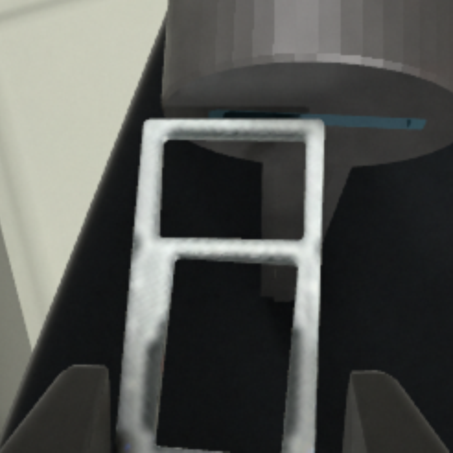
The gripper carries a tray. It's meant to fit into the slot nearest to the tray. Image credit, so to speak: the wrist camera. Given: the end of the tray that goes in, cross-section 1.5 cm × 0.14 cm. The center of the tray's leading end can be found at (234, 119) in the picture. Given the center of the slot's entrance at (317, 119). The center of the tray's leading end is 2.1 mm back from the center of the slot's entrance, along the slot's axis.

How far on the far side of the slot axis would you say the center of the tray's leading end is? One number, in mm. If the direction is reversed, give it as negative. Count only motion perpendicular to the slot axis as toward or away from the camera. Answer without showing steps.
-5.2

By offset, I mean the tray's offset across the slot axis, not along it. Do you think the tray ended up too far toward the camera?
Yes

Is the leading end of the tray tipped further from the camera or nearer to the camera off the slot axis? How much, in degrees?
2° nearer

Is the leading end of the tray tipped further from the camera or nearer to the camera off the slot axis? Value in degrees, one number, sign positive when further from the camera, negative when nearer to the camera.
-2

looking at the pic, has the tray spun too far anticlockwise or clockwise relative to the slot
anticlockwise

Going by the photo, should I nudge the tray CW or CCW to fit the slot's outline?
Nudge it 6° CW.

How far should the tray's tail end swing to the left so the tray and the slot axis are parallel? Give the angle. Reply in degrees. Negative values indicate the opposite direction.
0

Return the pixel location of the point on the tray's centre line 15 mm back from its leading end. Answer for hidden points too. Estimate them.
(225, 303)

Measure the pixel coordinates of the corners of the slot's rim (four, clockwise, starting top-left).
(223, 110), (412, 119), (408, 128), (223, 119)

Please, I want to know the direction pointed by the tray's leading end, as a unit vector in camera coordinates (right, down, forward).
[0.04, -0.93, 0.35]

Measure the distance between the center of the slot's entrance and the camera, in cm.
12.4 cm

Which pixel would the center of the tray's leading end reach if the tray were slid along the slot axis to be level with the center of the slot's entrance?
(235, 94)

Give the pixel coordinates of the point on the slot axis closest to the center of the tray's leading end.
(316, 143)

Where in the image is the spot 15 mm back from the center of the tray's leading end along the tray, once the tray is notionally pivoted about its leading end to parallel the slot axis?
(225, 302)
